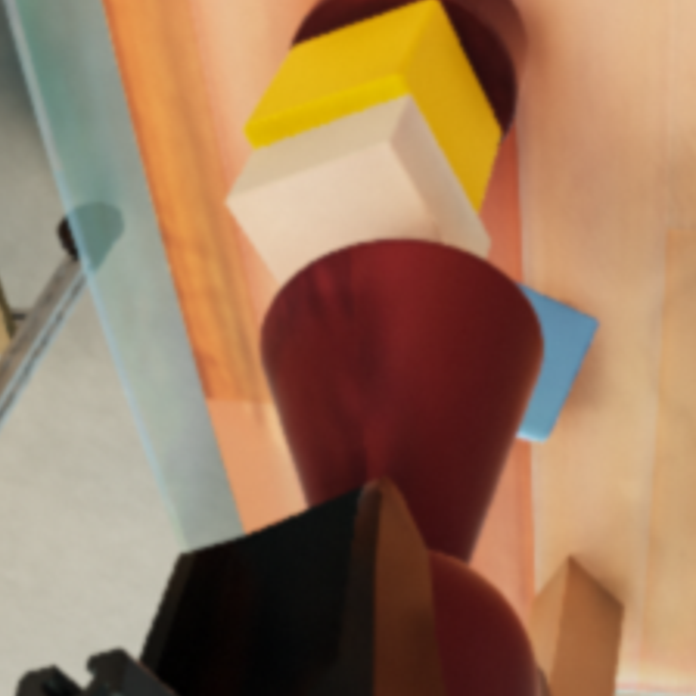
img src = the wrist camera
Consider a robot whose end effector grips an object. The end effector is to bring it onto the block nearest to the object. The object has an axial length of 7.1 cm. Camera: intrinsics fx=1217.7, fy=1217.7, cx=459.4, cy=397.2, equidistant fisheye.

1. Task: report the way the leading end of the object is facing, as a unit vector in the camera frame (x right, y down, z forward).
[-0.02, -0.70, 0.71]
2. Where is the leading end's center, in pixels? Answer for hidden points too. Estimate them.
[401, 347]
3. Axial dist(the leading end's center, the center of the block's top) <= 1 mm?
no
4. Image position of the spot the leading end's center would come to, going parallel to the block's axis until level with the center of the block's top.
[420, 288]
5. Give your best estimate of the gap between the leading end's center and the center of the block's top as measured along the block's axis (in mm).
13.2 mm
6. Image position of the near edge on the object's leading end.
[442, 238]
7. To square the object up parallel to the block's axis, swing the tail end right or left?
left
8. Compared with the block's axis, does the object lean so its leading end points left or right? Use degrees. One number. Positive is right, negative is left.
-10.7
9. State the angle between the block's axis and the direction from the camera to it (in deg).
39.7°
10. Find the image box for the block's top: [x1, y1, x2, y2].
[220, 140, 479, 342]
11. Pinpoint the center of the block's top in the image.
[350, 249]
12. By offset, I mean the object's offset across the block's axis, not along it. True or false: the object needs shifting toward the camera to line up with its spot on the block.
True
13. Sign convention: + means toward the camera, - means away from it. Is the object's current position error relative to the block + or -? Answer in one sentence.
The error is -.
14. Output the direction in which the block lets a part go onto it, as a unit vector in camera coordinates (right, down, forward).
[0.17, -0.68, 0.71]
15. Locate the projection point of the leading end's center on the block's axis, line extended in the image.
[326, 306]
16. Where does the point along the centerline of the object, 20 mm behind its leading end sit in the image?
[399, 452]
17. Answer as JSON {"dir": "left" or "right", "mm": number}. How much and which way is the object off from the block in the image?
{"dir": "right", "mm": 11.6}
